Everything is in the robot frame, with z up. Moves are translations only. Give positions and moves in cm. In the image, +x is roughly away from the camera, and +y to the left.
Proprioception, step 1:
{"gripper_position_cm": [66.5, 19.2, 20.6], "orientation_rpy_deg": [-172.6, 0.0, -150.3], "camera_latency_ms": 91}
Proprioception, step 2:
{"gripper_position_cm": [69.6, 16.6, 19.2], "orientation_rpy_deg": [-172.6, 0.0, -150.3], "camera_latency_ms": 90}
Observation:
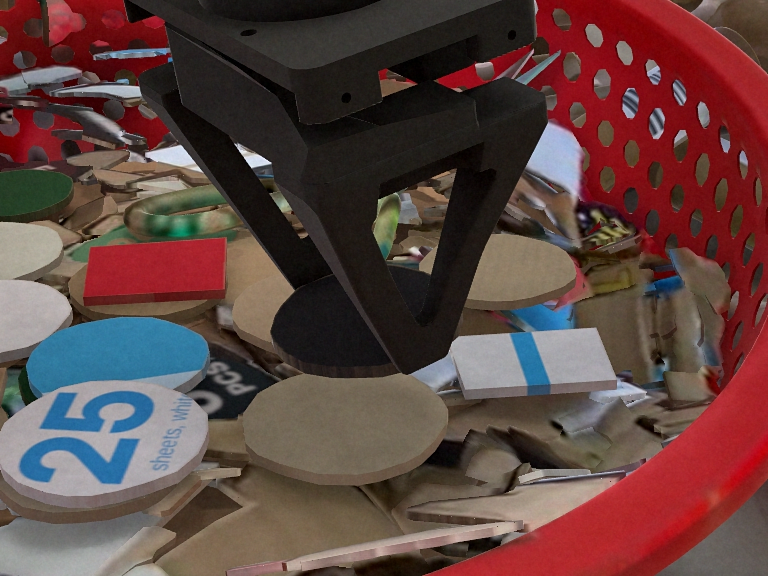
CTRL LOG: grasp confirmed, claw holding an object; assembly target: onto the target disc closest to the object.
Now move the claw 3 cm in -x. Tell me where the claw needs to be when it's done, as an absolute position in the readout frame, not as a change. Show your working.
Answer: Now at [69.6, 16.6, 19.2]
Move by [-3.0, 0.0, 0.0]
x: 69.6 - 3.0 = 66.6
y: 16.6 + 0.0 = 16.6
z: 19.2 + 0.0 = 19.2
Answer: [66.6, 16.6, 19.2]
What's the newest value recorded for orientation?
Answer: [-172.6, 0.0, -150.3]
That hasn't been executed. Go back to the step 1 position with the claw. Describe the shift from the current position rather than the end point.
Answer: [-3.1, 2.6, 1.4]
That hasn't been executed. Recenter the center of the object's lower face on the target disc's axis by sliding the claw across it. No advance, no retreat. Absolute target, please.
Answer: [69.9, 17.4, 19.2]
